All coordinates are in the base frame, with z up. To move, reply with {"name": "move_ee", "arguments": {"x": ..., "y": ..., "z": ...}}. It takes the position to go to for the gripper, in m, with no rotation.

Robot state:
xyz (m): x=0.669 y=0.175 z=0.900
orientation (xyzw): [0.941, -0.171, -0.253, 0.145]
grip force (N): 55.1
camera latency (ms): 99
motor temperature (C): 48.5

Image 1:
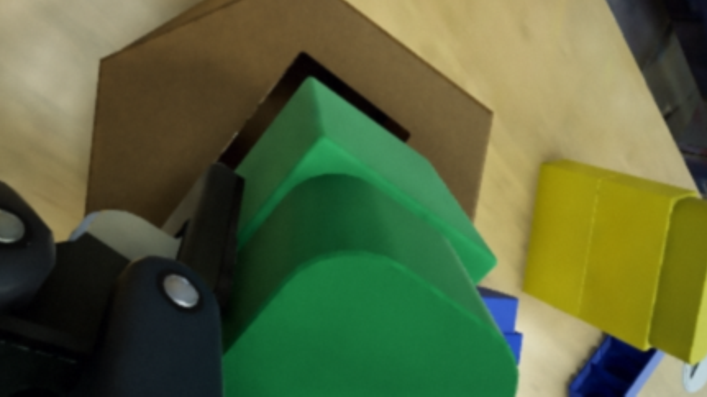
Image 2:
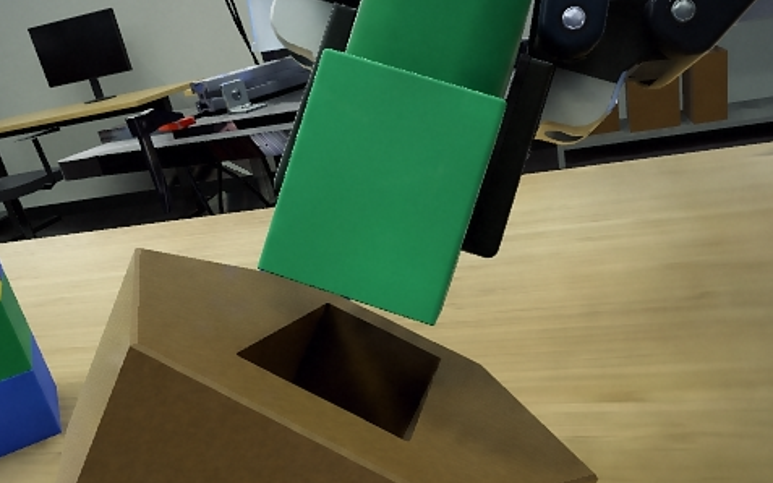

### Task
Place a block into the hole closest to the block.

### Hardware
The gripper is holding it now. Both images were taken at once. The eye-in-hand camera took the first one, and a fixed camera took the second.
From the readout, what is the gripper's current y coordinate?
0.175 m
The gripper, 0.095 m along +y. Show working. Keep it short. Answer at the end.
Now at x=0.669 y=0.175 z=0.900
Move by x=0.000 y=0.095 z=0.000
x: 0.669 + 0.000 = 0.669
y: 0.175 + 0.095 = 0.270
z: 0.900 + 0.000 = 0.900
So: {"name": "move_ee", "arguments": {"x": 0.669, "y": 0.270, "z": 0.900}}
